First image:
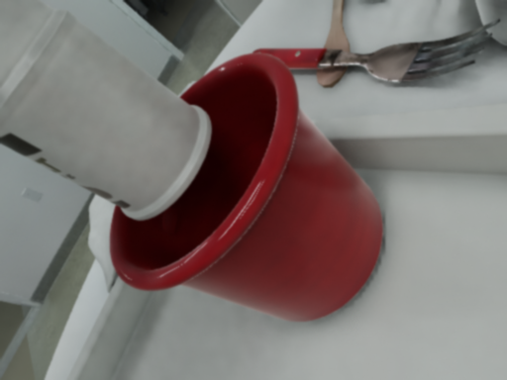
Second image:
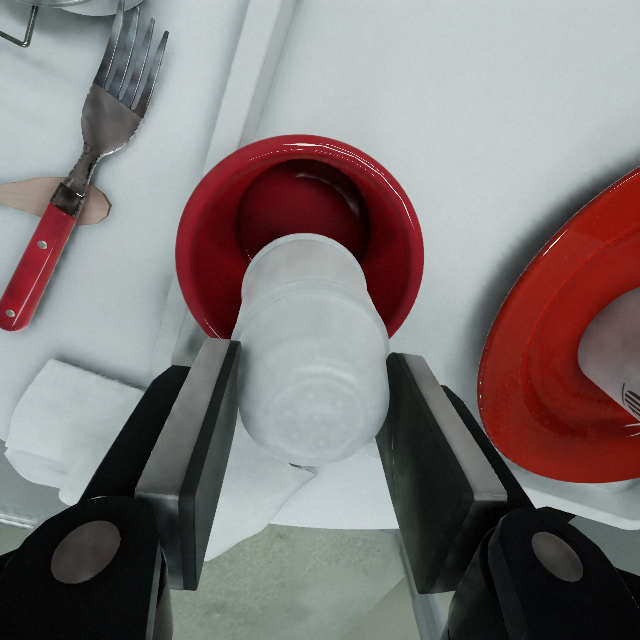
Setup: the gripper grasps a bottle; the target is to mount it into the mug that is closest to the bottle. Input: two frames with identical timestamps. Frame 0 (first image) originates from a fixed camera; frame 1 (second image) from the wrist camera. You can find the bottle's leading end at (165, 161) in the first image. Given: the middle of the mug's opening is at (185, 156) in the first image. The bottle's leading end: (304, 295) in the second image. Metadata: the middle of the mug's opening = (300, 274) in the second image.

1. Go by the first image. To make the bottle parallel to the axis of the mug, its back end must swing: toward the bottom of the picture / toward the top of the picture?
down
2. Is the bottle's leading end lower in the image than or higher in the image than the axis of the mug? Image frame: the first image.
lower
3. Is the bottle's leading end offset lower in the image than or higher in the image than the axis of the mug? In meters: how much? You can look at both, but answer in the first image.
0.0054 m lower
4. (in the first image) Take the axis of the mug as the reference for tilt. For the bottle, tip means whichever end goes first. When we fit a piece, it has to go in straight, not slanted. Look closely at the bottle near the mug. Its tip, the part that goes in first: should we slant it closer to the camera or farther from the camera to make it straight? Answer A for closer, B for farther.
A
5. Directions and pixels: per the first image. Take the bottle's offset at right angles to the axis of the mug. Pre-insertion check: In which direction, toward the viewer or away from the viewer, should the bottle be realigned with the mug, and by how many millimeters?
Toward the viewer, 5.0 mm
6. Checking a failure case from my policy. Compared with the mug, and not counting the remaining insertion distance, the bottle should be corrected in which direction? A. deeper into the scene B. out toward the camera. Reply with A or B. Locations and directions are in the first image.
B
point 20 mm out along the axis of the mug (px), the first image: (135, 124)
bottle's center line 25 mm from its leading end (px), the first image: (101, 120)
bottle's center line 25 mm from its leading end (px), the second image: (307, 321)
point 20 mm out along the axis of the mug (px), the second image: (301, 294)
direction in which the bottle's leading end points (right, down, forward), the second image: [-0.07, -0.39, 0.92]
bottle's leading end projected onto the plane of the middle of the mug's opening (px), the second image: (304, 292)
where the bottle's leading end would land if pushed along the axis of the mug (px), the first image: (172, 165)
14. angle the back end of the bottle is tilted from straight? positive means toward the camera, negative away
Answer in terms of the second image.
+4°
